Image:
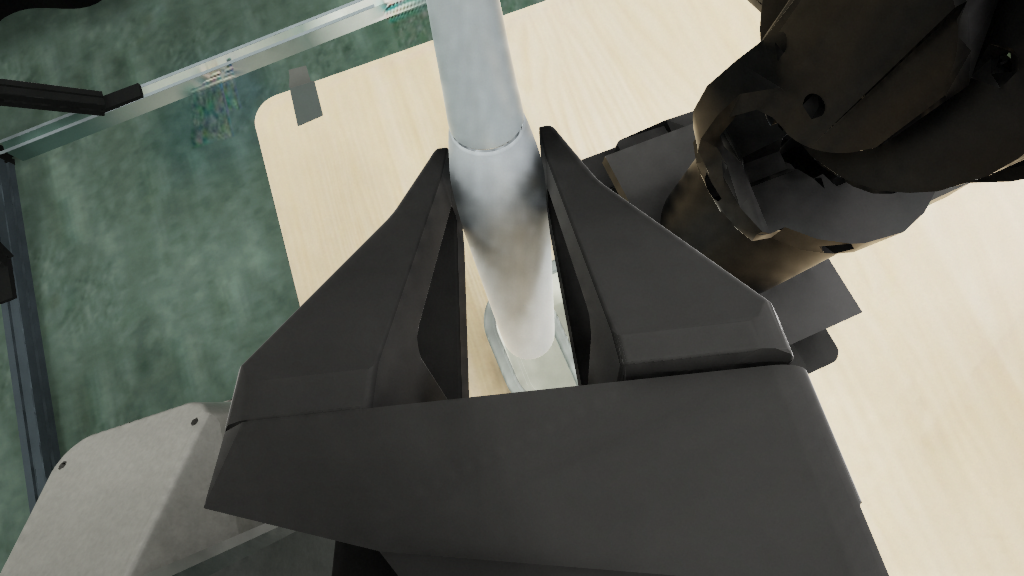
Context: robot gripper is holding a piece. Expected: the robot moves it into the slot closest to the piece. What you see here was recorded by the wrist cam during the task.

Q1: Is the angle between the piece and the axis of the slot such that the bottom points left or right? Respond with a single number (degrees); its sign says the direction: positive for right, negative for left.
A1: 1

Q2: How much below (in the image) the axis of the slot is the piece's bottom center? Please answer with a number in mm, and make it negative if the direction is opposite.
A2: -0.5

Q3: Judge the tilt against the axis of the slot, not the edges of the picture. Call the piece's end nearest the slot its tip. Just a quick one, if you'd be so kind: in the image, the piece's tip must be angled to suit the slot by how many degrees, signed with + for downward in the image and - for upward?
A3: -9°

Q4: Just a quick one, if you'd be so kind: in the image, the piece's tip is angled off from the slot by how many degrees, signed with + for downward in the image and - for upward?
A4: +9°
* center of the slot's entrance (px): (530, 344)
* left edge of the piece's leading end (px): (503, 335)
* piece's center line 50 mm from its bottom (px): (521, 296)

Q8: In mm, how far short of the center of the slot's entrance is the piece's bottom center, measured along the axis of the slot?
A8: Can't tell exactly when looking along the axis: probably 30 to 58 mm. A side view would help.
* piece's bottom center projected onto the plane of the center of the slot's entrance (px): (530, 344)
